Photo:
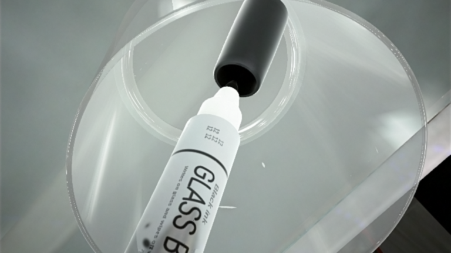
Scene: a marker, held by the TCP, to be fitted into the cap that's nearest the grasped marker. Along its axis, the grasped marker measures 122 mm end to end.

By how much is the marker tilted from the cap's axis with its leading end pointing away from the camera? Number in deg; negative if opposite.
6
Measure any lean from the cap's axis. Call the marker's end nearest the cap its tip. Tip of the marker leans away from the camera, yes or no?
Yes
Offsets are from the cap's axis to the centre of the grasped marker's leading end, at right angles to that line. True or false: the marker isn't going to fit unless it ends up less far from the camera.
False
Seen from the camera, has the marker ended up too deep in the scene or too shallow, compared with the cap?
Too shallow
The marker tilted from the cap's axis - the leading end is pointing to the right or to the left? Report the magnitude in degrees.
Left, 1 degree
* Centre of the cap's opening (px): (236, 80)
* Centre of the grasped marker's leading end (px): (234, 82)
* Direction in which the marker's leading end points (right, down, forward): [0.26, -0.68, 0.69]
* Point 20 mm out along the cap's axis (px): (217, 126)
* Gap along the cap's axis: 2.8 mm
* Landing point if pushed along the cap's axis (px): (236, 76)
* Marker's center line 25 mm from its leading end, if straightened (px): (208, 142)
